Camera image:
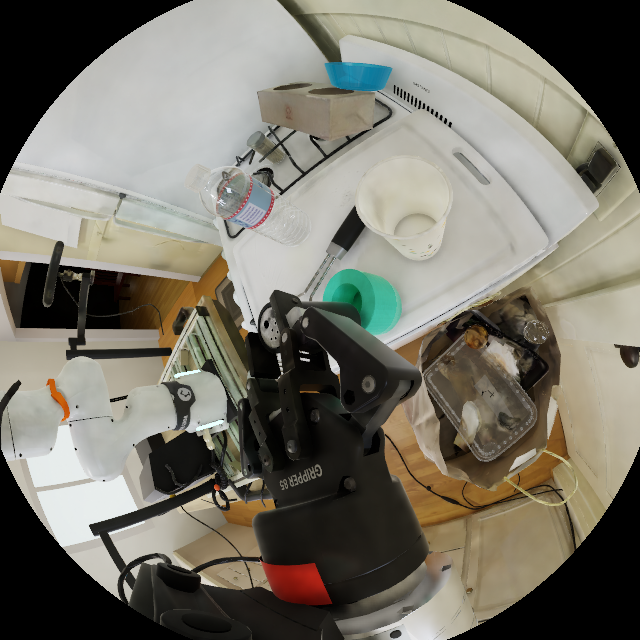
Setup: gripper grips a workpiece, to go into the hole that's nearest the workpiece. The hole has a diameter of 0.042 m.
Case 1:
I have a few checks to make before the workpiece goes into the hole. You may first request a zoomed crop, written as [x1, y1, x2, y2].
[250, 250, 430, 430]
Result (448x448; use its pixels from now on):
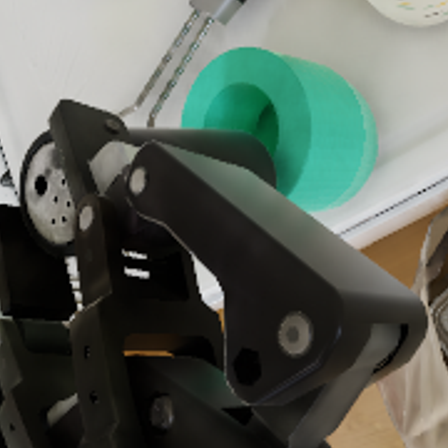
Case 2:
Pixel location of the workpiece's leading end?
(234,179)
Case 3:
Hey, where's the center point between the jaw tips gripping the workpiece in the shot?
(50,166)
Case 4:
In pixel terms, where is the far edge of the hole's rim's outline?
(202,132)
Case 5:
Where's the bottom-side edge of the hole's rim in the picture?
(236,182)
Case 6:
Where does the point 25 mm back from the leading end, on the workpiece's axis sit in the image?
(197,182)
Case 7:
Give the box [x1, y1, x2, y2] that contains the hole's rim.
[202, 82, 278, 182]
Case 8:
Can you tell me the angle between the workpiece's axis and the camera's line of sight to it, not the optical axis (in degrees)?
33.6
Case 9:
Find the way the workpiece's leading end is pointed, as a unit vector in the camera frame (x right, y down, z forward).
[0.63, -0.04, 0.77]
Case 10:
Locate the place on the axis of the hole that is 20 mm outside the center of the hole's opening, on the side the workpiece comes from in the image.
(205,130)
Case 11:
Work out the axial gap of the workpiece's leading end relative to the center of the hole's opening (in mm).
6.1
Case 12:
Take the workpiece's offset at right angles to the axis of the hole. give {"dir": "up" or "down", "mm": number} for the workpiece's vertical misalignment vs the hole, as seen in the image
{"dir": "down", "mm": 19.4}
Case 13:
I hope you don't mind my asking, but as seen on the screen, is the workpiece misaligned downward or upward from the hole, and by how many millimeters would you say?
Downward, 19.4 mm
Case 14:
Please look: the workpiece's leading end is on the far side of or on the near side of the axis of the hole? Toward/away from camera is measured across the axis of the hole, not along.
Near side
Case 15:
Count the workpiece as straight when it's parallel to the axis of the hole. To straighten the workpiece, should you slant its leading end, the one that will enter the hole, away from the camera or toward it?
toward
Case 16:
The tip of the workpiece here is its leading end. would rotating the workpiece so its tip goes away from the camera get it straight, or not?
no
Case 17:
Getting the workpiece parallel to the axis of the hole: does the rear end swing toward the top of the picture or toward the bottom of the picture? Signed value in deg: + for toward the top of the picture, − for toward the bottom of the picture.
1.6
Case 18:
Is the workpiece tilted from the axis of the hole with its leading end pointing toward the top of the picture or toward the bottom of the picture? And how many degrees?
1.6° up
